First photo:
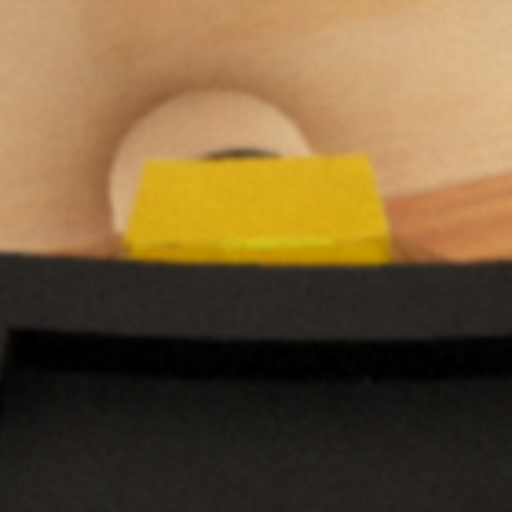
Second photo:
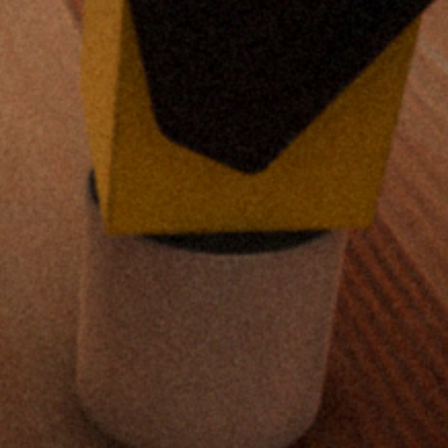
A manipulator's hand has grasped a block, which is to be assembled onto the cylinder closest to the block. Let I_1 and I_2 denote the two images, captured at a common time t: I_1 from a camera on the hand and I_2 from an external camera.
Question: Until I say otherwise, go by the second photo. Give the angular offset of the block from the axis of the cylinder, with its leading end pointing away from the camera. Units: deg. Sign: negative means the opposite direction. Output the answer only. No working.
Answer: +9

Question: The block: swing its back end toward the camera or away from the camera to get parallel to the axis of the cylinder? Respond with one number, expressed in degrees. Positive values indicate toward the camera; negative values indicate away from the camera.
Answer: -9

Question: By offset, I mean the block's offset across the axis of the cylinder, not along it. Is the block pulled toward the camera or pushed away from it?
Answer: pushed

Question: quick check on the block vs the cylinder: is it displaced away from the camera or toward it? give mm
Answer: away from the camera, 2.3 mm

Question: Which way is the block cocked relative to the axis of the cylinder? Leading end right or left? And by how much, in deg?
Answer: 2 degrees left

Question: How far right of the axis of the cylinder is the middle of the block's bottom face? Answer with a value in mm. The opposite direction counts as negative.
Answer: -0.3

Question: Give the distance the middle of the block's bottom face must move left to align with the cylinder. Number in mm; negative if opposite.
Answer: -0.3
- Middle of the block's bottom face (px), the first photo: x=259, y=261
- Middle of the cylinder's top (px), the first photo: x=238, y=254
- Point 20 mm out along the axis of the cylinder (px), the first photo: x=262, y=315
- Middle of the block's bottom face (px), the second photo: x=218, y=155
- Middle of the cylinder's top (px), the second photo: x=218, y=185
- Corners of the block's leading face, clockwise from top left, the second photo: x=78, y=86, x=317, y=81, x=373, y=232, x=105, y=240
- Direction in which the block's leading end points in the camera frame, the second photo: [-0.04, 0.71, 0.70]
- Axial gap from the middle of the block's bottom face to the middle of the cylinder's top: 2.6 mm
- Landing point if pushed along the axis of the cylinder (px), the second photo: x=216, y=175
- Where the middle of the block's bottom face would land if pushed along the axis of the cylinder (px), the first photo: x=256, y=254
